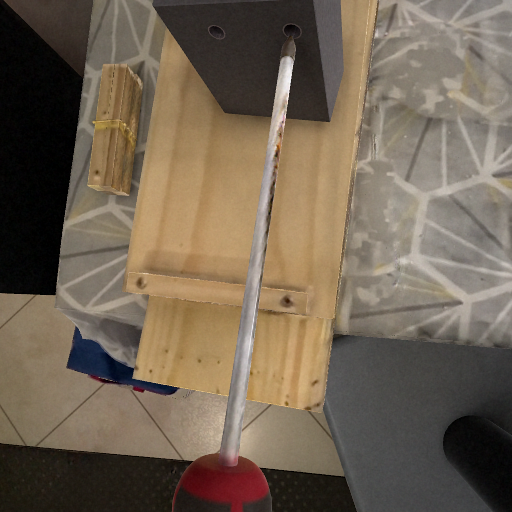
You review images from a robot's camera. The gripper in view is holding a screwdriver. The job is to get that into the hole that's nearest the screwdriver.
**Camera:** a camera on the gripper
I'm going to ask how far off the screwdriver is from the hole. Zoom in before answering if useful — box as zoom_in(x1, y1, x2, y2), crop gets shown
zoom_in(230, 0, 350, 120)
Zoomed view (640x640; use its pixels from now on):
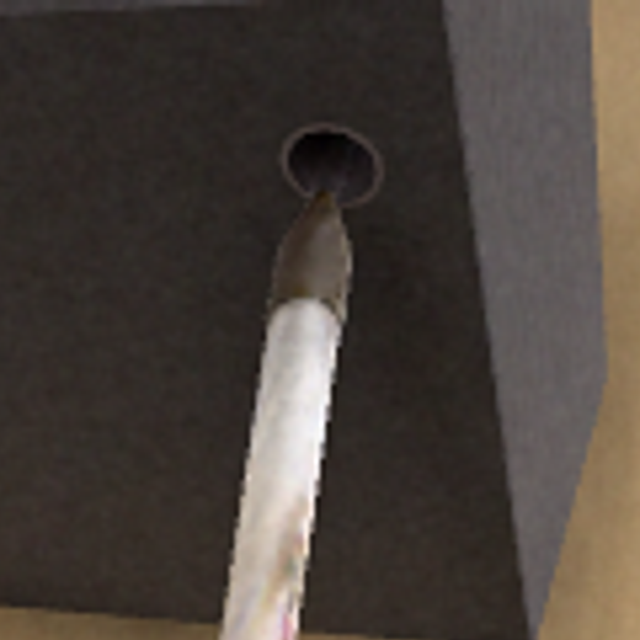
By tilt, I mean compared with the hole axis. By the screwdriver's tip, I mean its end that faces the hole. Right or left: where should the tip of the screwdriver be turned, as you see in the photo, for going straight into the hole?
right
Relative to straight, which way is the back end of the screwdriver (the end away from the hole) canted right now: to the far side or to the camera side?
Camera side
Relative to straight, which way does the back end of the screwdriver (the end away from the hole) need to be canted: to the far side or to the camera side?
Far side
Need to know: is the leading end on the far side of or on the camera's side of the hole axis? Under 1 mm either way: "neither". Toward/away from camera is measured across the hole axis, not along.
Camera's side
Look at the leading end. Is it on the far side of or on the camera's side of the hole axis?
Camera's side
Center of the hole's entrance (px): [331, 166]
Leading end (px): [321, 199]
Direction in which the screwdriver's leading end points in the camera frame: [0.12, -0.95, 0.30]
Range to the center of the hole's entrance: 15.4 cm
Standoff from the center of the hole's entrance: 5.7 mm
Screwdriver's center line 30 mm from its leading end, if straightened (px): [213, 580]
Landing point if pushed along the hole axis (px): [342, 127]
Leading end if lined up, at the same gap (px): [312, 235]
